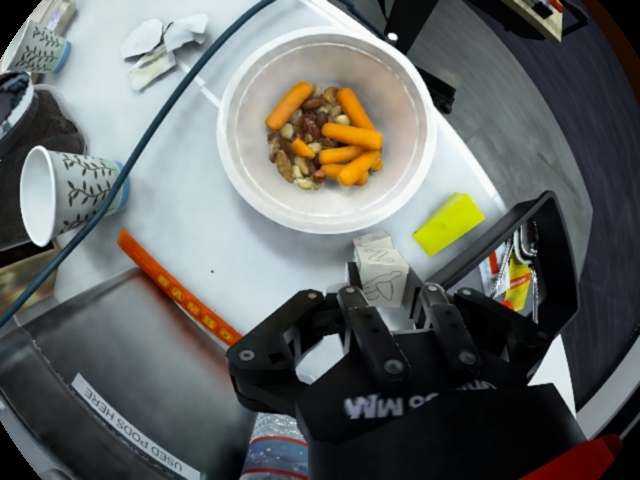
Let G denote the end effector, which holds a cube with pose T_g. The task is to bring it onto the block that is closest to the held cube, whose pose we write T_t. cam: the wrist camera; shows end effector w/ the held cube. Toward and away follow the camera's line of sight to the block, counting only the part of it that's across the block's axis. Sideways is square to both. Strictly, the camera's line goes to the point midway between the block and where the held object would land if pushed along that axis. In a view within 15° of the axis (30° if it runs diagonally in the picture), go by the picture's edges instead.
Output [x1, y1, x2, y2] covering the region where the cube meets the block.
[310, 210, 410, 310]
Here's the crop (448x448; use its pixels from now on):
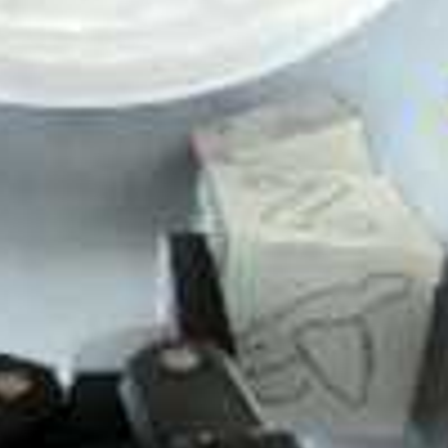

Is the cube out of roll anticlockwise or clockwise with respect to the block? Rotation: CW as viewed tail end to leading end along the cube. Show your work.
Across its leading end, its midline runs from x=190, y=251 to x=376, y=263
Matched to the block, that would run from x=193, y=285 to x=375, y=229
So it's rolled about 22° clockwise
Final answer: clockwise

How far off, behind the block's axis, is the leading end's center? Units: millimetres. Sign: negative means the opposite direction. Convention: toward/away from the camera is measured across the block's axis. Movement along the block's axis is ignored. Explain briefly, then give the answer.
Leading end at x=284, y=257, block at x=303, y=217
Gap along the axis ≈ 24.7 mm
Pushed straight on, it lands at x=263, y=213
Its miss has a component of 22.7 px toward the viewer
Scale that way ≈ 5.24 px/mm
Offset = 22.7 / 5.24 = 4.3 mm
Final answer: -4.3

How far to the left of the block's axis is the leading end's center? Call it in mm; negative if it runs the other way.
6.0

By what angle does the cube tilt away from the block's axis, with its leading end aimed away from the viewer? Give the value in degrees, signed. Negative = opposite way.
-5

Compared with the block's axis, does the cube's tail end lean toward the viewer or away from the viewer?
away
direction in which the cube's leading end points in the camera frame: [0.02, -0.30, 0.95]
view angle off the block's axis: 20°
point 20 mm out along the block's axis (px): x=323, y=252
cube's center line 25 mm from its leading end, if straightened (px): x=312, y=316
